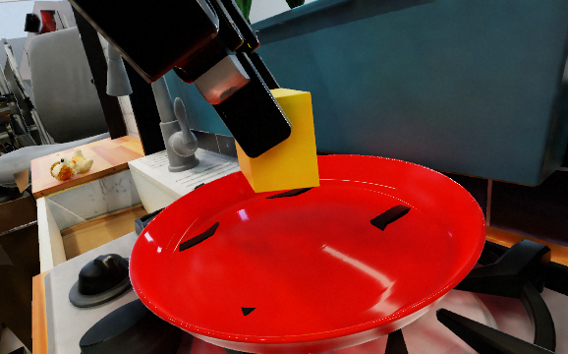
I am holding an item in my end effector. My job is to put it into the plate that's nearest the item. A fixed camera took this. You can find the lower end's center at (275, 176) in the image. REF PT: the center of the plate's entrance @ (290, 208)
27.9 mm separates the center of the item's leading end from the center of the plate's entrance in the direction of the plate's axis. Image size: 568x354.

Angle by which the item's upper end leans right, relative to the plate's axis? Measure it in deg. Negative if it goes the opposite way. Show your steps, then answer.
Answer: Lower end at (275, 176)
10 mm back along its center line: (272, 157)
If it were straight, that would be at (271, 157)
The difference has a component of 0.7 px right
At about 2.07 px/mm, that's 0.7 / 2.07 = 0.3 mm
Its upper end leans asin(0.3 / 10) = 2° that way, so its lower end points left
Final answer: 2

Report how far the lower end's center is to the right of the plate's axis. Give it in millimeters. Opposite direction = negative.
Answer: -5.3

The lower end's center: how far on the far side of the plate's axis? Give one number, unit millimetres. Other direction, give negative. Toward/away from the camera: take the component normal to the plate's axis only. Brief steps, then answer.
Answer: Lower end at (275, 176), plate at (290, 208)
Gap along the axis ≈ 27.9 mm
Pushed straight in, it lands at (284, 226)
Its miss has a component of 15.9 px to the near side
Scale that way ≈ 0.86 px/mm
Offset = 15.9 / 0.86 = 18.5 mm
Final answer: -18.5

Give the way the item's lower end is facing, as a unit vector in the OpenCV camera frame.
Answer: [0.16, 0.93, 0.33]
